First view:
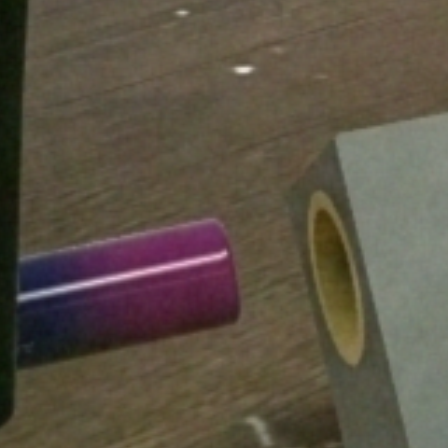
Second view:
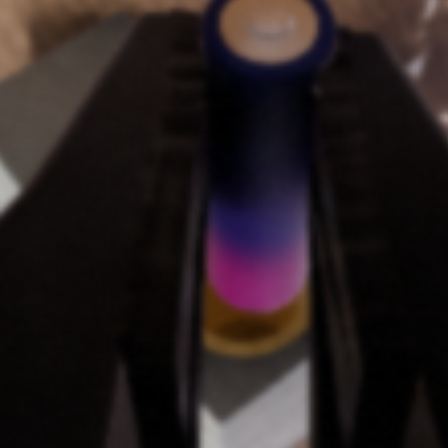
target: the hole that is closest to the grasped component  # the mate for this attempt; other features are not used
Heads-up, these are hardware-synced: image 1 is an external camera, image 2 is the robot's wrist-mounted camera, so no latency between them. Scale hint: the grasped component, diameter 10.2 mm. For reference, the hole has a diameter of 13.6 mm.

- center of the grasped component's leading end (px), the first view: (231, 270)
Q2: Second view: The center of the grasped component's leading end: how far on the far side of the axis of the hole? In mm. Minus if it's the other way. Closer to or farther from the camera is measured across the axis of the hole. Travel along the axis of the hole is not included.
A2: -2
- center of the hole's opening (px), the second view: (243, 286)
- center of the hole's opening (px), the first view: (334, 277)
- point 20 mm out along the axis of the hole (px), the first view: (128, 322)
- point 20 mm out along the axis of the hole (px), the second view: (241, 206)
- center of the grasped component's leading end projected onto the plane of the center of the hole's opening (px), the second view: (257, 305)
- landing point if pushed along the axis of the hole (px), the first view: (328, 249)
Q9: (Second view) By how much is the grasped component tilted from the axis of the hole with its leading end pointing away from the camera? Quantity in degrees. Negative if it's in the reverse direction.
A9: -1
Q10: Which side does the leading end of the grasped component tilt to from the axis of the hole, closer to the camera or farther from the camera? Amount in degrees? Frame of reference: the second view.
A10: closer, 1°
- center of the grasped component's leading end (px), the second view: (257, 270)
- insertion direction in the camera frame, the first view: [0.94, -0.18, 0.28]
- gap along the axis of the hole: 10 mm
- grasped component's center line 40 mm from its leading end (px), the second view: (267, 50)
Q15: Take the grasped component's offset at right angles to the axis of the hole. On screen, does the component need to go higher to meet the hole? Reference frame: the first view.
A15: No
